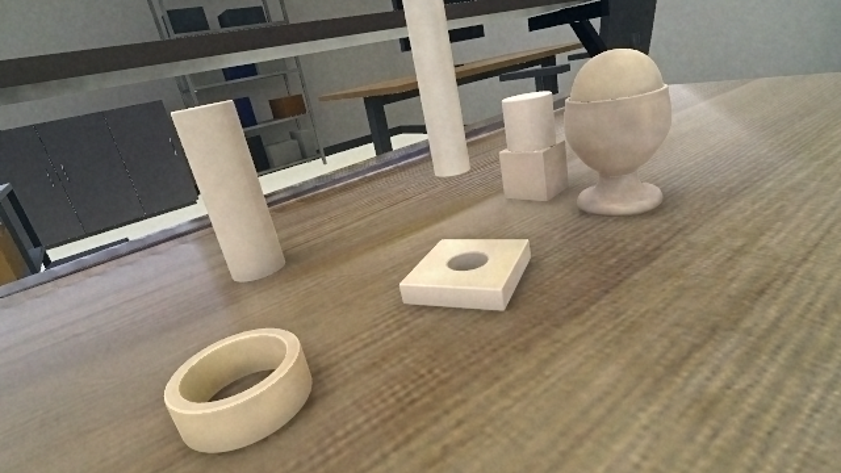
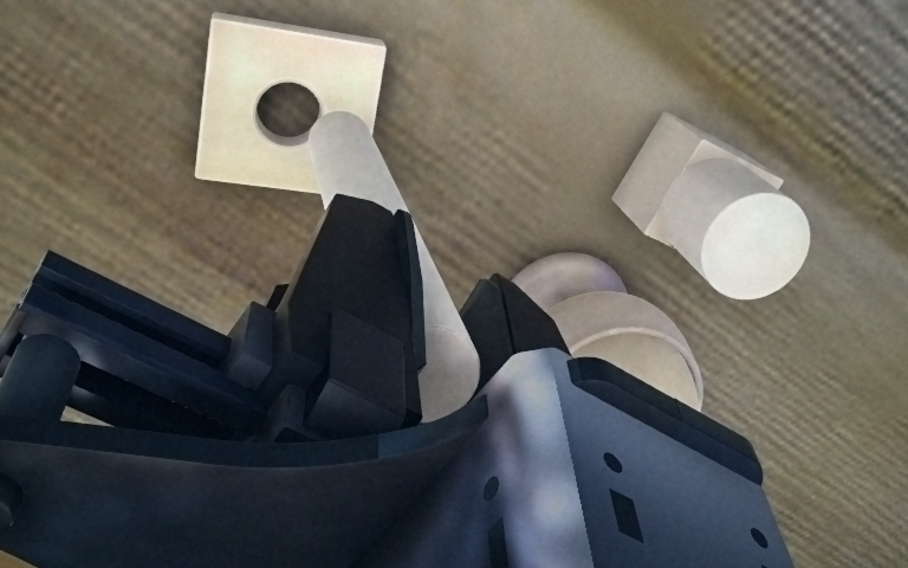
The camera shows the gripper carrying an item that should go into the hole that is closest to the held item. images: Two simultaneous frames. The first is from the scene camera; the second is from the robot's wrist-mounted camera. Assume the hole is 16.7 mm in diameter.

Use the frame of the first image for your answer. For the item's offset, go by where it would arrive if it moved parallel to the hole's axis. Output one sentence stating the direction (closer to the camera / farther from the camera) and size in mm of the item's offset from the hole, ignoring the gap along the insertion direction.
The item is 11.4 mm farther from the camera.
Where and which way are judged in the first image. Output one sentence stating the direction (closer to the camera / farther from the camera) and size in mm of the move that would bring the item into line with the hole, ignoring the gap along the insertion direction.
Move it 11.4 mm closer to the camera.
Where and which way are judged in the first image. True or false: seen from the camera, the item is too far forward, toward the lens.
False
